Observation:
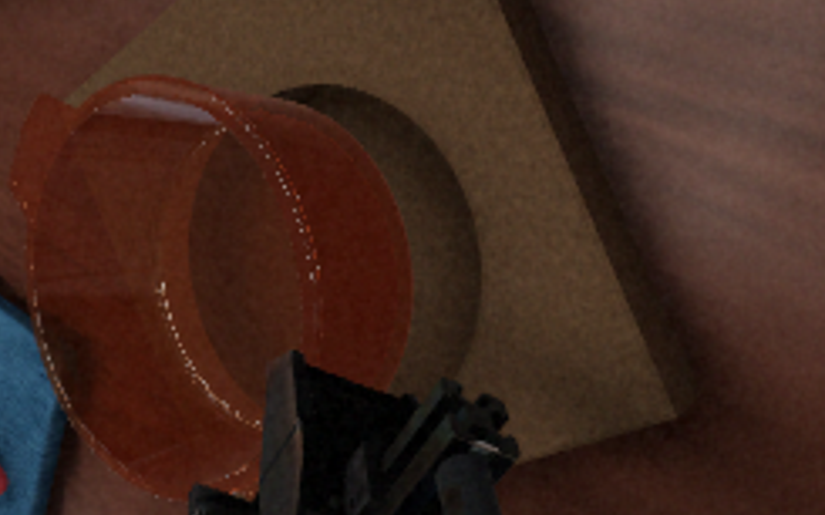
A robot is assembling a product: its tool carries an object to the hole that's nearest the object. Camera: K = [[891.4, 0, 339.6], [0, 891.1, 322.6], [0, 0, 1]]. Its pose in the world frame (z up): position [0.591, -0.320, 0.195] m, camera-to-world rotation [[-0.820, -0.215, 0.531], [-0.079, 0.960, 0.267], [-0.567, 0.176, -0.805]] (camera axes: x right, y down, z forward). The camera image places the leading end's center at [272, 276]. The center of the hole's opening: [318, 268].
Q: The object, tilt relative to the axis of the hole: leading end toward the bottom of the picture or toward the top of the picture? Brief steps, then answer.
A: Leading end at [272, 276]
30 mm back along its center line: [178, 291]
If it were straight, that would be at [183, 295]
The difference has a component of 5.4 px toward the top of the picture
At about 4.76 px/mm, that's 5.4 / 4.76 = 1.1 mm
Its tail end leans asin(1.1 / 30) = 2° that way, so its leading end points toward the bottom of the picture
So: Down

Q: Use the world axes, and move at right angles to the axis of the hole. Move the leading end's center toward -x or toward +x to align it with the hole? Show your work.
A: Move toward the bottom of the picture ≈ 0.5 mm, along [-0.35, 0.94, 0.00]
Move away from the viewer ≈ -5.2 mm, along [0.94, 0.35, 0.00]
x: 0.5 × -0.35 + -5.2 × 0.94 = -5.1 mm
So: -x

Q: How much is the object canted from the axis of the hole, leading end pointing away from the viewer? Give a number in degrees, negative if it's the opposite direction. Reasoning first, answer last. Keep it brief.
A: If it were straight, the object would be seen about 40° from end-on
It's seen about 42° from end-on
Its tail end leans 42 - 40 = 2° away from the viewer, so its leading end points toward the viewer
So: -2

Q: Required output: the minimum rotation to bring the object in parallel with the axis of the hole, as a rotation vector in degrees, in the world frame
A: [-1, -3, 0]

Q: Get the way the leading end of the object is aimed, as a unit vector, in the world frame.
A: [-0.05, 0.02, -1.00]

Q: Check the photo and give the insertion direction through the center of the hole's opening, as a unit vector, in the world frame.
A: [0.00, 0.00, -1.00]

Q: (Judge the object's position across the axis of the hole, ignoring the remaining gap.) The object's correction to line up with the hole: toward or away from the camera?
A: Toward

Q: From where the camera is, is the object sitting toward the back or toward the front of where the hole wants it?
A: back

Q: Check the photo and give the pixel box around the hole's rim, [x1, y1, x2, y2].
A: [188, 84, 481, 441]

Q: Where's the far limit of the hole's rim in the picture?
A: [193, 295]

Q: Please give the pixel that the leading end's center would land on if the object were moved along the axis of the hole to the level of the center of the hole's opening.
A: [302, 270]
